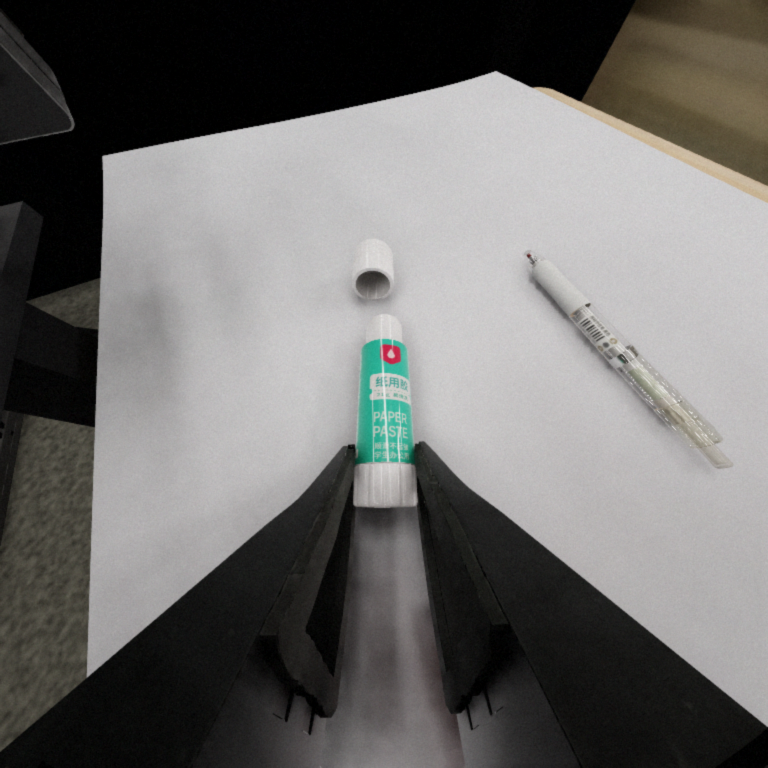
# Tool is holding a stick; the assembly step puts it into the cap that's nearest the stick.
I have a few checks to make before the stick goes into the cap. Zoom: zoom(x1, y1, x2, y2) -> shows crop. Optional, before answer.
zoom(230, 220, 480, 470)
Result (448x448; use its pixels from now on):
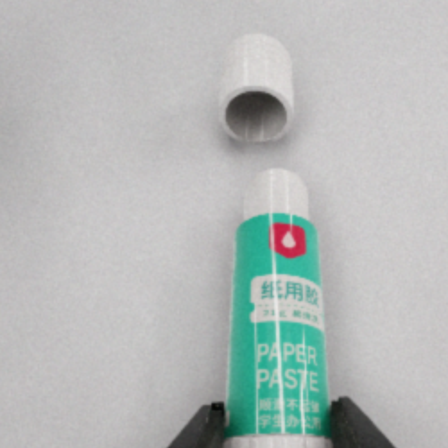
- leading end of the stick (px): (276, 188)
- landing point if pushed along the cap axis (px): (275, 122)
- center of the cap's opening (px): (256, 117)
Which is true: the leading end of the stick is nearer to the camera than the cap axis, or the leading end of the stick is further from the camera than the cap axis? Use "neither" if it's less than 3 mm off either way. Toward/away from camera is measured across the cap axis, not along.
neither
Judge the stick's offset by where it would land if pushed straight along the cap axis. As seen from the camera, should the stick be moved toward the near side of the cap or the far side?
near
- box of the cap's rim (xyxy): [225, 90, 287, 141]
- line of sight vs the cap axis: 42°
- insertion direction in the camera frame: [-0.01, -0.91, 0.41]
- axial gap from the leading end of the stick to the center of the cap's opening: 28.0 mm
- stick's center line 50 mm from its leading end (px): (277, 338)
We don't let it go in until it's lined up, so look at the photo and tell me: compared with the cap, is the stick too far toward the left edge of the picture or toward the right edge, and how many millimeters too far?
Toward the right edge, 6.6 mm
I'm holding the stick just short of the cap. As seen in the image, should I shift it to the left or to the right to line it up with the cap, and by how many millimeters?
To the left, 6.6 mm
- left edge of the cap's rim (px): (224, 117)
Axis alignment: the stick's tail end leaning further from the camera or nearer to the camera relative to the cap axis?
nearer
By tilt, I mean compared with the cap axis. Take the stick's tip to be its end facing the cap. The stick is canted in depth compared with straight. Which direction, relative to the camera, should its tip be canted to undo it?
Toward the camera
